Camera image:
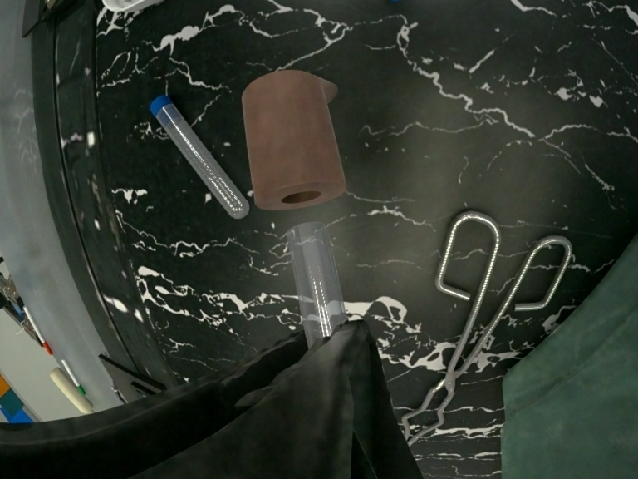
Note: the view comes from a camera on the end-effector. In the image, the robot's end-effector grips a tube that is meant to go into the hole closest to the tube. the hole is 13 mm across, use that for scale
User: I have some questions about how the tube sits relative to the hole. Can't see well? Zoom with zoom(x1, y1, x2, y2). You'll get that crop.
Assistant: zoom(200, 130, 410, 340)
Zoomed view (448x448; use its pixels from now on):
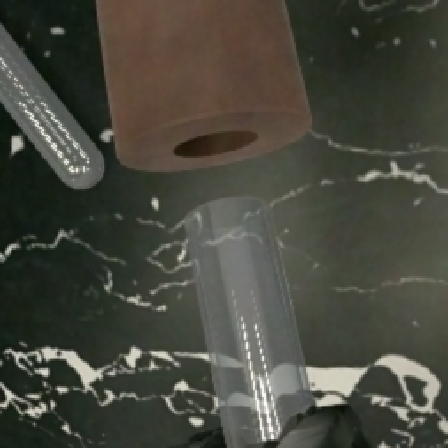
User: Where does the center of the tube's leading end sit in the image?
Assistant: (227, 214)
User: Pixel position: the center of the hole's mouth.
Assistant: (215, 144)
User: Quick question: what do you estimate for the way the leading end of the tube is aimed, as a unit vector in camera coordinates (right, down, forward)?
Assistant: [-0.20, -0.92, 0.33]
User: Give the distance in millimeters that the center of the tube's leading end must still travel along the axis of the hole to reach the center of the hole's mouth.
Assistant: 11.4 mm
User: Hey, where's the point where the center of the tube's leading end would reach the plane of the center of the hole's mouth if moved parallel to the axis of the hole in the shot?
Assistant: (212, 137)
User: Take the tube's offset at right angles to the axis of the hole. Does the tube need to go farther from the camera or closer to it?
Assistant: Farther from the camera, by 4.5 mm.
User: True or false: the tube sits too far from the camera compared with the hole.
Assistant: False
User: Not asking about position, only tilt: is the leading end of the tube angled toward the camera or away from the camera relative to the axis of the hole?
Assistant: away
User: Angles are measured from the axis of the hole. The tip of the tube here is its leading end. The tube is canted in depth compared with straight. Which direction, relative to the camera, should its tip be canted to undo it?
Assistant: Toward the camera
